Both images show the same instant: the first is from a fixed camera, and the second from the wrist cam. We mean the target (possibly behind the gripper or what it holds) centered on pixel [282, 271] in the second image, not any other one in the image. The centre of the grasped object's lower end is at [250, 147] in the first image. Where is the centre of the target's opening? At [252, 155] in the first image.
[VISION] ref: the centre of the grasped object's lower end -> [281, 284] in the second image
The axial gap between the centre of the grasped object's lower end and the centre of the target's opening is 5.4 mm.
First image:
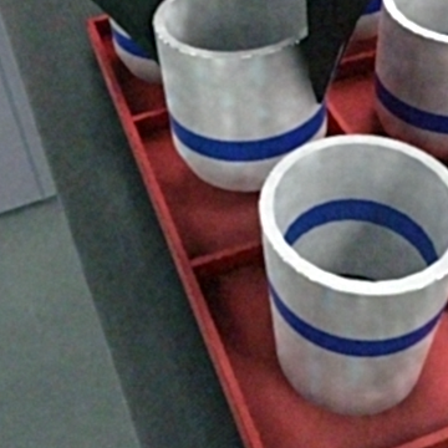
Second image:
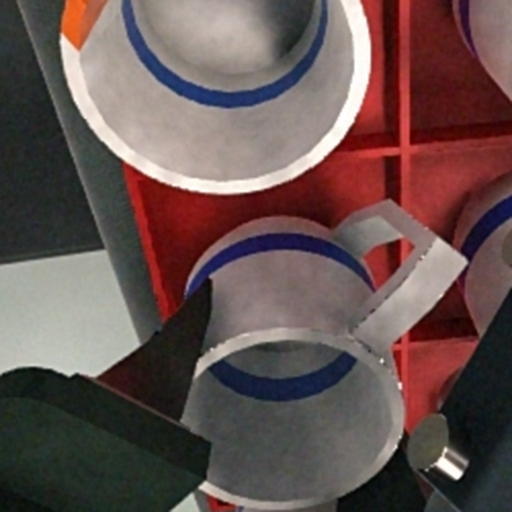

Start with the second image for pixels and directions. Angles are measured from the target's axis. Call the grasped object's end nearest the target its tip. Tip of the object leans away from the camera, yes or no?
Yes
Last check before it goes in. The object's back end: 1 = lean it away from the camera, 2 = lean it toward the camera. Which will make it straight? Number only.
1
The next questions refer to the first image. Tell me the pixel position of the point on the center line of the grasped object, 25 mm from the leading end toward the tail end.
[245, 93]
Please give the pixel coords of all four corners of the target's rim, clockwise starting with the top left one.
[132, 120], [302, 73], [391, 196], [188, 261]
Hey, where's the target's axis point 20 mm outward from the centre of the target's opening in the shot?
[250, 116]
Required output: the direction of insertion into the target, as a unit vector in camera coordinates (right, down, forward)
[0.07, 0.74, 0.67]
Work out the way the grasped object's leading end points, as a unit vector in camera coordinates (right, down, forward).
[0.11, 0.79, 0.60]
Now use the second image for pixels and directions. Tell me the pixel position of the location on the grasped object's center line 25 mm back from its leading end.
[282, 335]
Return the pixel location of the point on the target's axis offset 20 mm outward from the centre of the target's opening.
[285, 314]
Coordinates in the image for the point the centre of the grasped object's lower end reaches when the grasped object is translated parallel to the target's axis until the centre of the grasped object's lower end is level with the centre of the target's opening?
[280, 273]
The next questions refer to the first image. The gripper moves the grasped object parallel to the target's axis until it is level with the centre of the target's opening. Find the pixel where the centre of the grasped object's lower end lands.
[251, 157]
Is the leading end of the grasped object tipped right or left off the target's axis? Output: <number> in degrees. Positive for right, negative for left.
2
